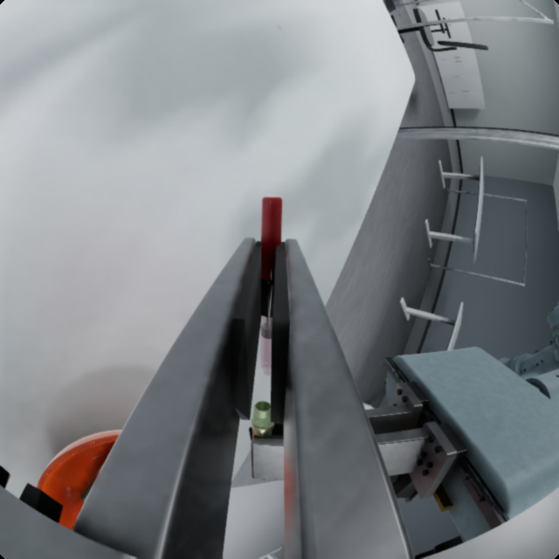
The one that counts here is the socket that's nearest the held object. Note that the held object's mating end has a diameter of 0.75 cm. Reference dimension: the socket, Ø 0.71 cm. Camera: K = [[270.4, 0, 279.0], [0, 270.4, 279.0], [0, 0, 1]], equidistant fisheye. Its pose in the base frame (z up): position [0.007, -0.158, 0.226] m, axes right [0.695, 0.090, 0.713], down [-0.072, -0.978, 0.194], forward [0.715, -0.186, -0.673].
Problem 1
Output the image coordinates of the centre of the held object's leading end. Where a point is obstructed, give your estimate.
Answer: (269, 371)
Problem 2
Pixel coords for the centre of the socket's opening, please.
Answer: (262, 406)
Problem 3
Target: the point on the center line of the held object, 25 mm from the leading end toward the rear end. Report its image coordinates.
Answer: (269, 322)
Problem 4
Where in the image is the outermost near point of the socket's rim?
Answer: (262, 410)
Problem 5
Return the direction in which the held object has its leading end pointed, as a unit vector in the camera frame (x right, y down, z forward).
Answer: [-0.03, 0.92, 0.40]
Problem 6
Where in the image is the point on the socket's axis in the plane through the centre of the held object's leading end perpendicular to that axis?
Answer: (264, 369)
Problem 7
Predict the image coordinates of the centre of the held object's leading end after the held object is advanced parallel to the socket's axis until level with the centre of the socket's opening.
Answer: (267, 408)
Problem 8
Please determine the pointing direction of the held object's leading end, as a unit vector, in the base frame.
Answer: [0.20, -0.97, -0.11]
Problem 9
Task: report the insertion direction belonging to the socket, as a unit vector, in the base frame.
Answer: [0.04, -1.00, 0.01]
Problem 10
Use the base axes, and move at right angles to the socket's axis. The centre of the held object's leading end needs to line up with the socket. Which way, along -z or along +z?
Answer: -z
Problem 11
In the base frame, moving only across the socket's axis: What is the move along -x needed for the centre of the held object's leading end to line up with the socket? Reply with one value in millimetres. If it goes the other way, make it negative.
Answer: 1
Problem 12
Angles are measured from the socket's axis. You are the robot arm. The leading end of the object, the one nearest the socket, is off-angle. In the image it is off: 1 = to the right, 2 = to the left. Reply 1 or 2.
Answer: 1
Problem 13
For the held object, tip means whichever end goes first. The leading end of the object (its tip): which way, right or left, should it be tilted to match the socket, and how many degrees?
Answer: Left, 2°
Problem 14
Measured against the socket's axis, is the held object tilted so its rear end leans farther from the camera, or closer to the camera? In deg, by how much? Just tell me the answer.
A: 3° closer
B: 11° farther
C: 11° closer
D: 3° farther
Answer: C
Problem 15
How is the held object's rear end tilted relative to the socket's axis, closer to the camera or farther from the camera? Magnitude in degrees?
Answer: 11° closer
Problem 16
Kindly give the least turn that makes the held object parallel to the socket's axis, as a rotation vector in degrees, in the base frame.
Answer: [-7, 0, -9]
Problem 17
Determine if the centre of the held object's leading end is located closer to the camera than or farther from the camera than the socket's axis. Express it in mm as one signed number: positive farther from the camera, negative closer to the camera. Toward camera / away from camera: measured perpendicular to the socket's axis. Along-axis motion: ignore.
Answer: -1
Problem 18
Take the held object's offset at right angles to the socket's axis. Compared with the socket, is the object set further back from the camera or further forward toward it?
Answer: Further forward
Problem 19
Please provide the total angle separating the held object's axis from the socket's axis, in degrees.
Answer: 12
